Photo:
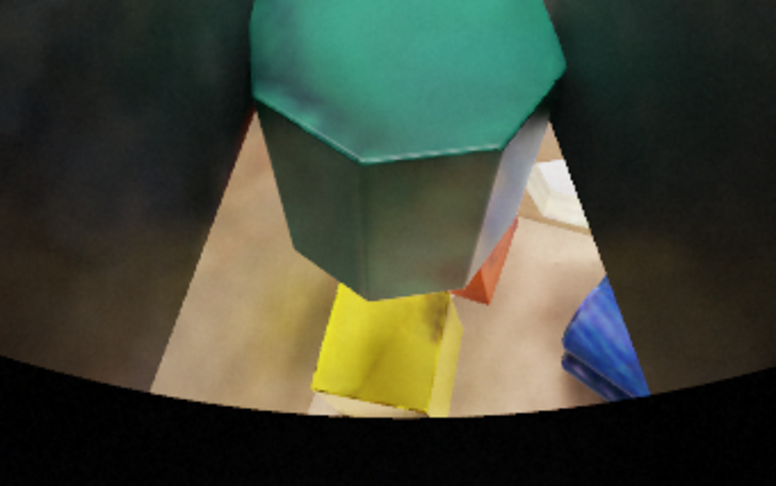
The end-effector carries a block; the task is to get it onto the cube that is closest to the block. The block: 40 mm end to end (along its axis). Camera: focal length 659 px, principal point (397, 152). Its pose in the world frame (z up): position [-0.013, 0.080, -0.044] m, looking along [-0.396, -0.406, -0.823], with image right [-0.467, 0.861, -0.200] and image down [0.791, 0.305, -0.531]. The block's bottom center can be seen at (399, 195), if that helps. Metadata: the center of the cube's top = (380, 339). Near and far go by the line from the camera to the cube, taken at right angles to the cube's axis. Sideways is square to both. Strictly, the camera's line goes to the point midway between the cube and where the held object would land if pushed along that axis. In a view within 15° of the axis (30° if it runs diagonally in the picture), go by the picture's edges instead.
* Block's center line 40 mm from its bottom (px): (405, 30)
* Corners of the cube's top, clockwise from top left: (340, 275), (451, 291), (427, 414), (308, 390)
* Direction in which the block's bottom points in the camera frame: [-0.02, 0.56, 0.83]
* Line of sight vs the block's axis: 30 degrees
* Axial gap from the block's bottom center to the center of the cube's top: 59.3 mm
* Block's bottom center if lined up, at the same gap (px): (304, 236)
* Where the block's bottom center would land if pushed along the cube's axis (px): (446, 310)
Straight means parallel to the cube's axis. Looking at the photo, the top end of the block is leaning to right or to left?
right
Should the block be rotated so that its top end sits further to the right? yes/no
no
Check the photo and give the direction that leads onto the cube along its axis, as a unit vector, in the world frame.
[0.00, 0.00, -1.00]
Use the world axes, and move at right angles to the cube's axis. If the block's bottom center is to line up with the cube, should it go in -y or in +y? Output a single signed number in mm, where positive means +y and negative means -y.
-11.5
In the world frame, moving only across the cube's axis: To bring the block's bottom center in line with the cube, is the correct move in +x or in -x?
+x
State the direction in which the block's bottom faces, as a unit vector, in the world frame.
[0.12, -0.18, -0.98]
